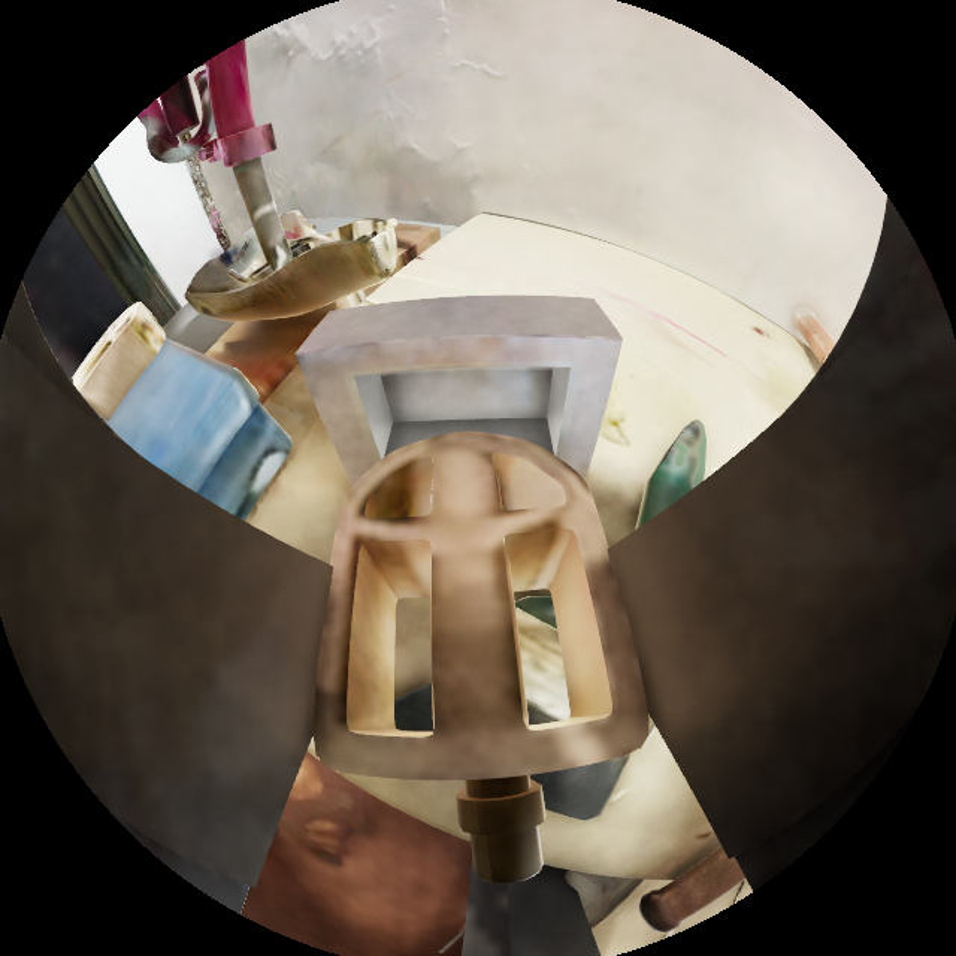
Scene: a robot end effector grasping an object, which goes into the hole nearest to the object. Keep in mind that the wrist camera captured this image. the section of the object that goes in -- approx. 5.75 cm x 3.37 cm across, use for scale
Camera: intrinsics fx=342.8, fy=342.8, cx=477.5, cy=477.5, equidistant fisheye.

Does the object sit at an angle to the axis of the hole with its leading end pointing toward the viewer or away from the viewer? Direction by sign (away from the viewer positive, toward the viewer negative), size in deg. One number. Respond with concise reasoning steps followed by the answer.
Leading end at (464,473)
50 mm back along its center line: (474,641)
If it were straight, that would be at (459,642)
The difference has a component of 0.8 px toward the viewer
At about 0.92 px/mm, that's 0.8 / 0.92 = 0.9 mm
Its rear end leans asin(0.9 / 50) = 1° that way, so its leading end points away from the viewer
So: +1
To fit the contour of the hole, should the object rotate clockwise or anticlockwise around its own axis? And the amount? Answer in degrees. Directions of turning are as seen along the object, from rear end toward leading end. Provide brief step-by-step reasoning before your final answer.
Across its leading end, its midline runs from (433,475) to (495,471)
Matched to the hole, that would run from (433,475) to (495,470)
So it's rolled about 1° clockwise
So: Anticlockwise, 1°
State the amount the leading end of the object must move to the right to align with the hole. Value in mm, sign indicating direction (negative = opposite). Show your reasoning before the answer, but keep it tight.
Leading end at (464,473), hole at (463,419)
Gap along the axis ≈ 12.6 mm
Pushed straight in, it lands at (465,443)
Its miss has a component of 3.2 px to the right
Scale that way ≈ 3.18 px/mm
Offset = 3.2 / 3.18 = 1.0 mm
So: -1.0
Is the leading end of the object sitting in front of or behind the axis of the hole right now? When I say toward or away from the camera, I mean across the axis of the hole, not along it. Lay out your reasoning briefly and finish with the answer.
Leading end at (464,473), hole at (463,419)
Gap along the axis ≈ 12.6 mm
Pushed straight in, it lands at (465,443)
Its miss has a component of 24.3 px away from the viewer
Scale that way ≈ 2.33 px/mm
Offset = 24.3 / 2.33 = 10.4 mm
So: Behind
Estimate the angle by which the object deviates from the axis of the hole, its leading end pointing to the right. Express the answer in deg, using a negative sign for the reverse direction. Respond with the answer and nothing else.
-4
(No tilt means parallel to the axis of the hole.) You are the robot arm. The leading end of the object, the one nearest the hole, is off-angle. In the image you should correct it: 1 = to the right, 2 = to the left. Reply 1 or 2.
1
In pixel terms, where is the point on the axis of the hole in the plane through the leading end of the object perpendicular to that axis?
(462,448)
